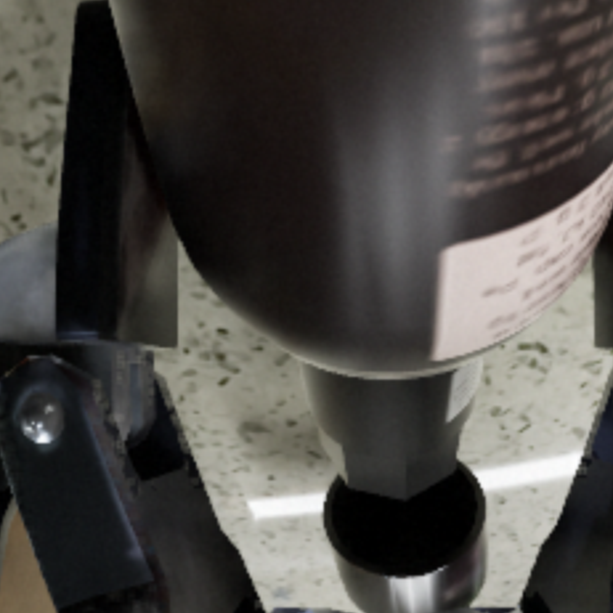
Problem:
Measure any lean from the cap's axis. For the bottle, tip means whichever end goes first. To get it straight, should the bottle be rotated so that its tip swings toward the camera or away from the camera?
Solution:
Toward the camera
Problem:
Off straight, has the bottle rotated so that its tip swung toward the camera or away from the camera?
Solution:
Away from the camera
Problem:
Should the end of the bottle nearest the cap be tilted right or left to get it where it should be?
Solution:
right
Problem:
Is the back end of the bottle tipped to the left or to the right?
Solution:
right
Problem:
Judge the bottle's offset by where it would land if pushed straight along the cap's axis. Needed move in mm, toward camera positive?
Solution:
6.6 mm
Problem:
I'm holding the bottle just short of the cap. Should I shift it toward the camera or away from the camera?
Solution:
I should shift it toward the camera.
